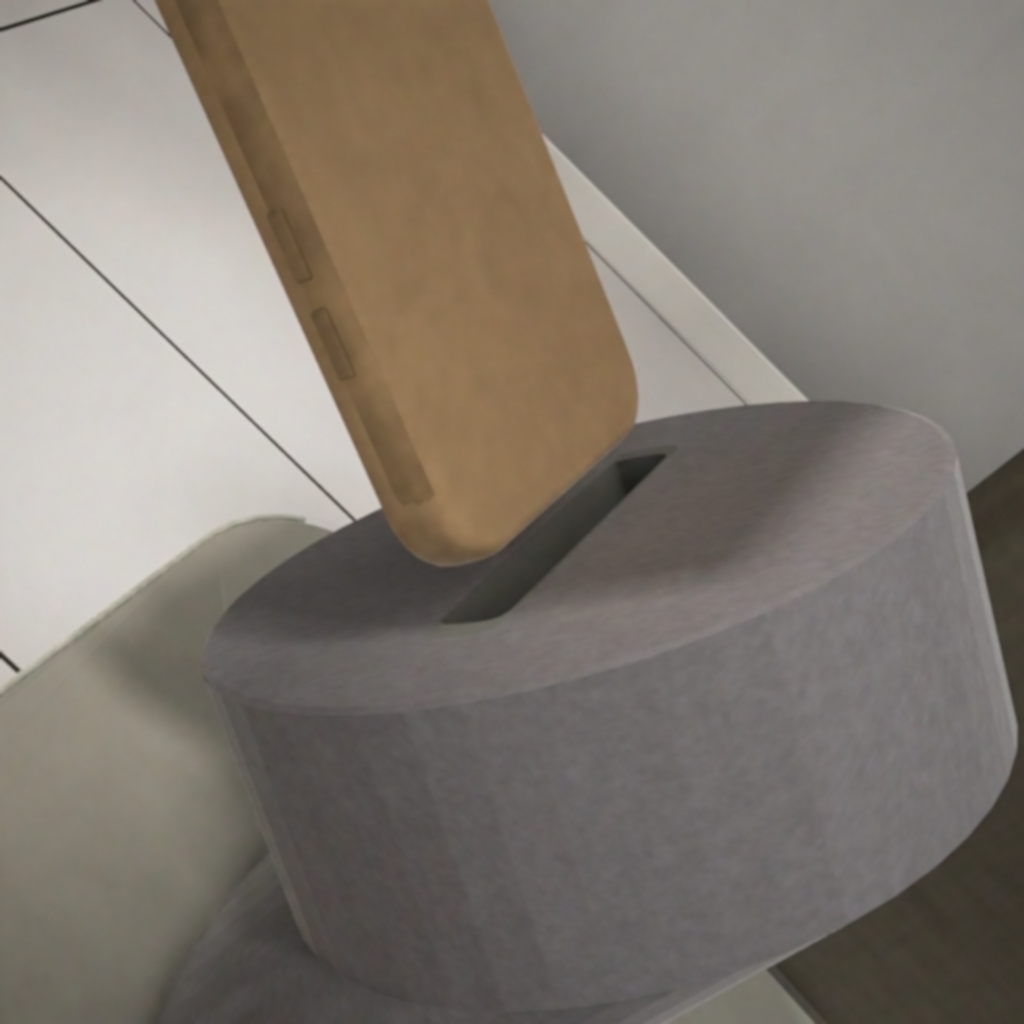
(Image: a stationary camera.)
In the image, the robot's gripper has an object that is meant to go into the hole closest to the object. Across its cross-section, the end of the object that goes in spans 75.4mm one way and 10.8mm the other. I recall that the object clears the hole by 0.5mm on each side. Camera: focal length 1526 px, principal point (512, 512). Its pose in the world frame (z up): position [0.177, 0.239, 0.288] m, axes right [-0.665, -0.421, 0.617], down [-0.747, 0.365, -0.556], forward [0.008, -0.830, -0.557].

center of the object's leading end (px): (550, 496)
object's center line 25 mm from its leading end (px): (492, 360)
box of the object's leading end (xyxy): [452, 432, 634, 574]
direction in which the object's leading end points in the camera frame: [0.38, 0.90, 0.21]
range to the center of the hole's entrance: 26.6 cm
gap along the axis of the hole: 8 mm
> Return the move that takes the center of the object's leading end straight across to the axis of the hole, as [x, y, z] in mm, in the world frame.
[1.0, -5.9, -1.8]
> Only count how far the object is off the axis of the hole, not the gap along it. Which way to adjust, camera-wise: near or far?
Far.
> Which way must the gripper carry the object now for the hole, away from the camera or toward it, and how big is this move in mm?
Away from the camera, 6 mm.
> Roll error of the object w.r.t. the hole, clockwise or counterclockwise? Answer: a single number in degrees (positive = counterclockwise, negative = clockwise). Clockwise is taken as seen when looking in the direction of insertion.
-2
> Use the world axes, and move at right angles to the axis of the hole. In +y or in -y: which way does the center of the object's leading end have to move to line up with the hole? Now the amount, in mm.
6 mm -y
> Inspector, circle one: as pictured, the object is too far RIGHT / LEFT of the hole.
Left
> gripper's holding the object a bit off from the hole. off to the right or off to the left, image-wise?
to the left
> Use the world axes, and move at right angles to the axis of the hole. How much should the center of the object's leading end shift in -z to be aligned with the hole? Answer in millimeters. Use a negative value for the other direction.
2
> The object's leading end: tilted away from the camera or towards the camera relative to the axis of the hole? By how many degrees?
3° towards
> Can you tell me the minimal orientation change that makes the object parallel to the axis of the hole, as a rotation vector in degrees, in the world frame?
[0, -7, -1]
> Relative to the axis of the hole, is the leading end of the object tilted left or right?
right
